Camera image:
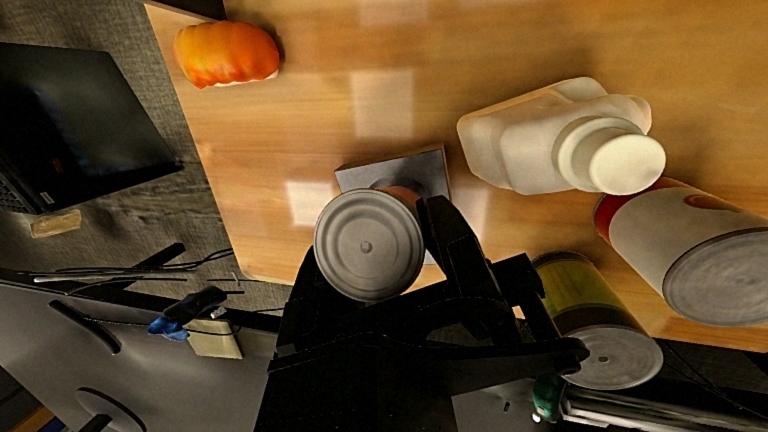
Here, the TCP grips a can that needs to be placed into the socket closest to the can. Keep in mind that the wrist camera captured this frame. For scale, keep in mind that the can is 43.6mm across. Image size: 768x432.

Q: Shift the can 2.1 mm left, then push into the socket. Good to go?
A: No. Swing the can's tail end 7.2 degrees right and 16.8 degrees to the far side, pivoting on its leading end. Then make that move, and push it straight in.
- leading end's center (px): x=397, y=221
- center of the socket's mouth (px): x=397, y=211
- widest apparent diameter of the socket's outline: 76 px
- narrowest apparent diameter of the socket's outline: 67 px
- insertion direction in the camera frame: [0.23, -0.44, 0.87]
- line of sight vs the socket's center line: 27.5 degrees
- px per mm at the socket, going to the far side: 1.4
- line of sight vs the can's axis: 14.5 degrees
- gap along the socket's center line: 9.5 mm
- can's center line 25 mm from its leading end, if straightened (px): x=388, y=243
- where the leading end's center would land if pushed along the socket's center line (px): x=400, y=214
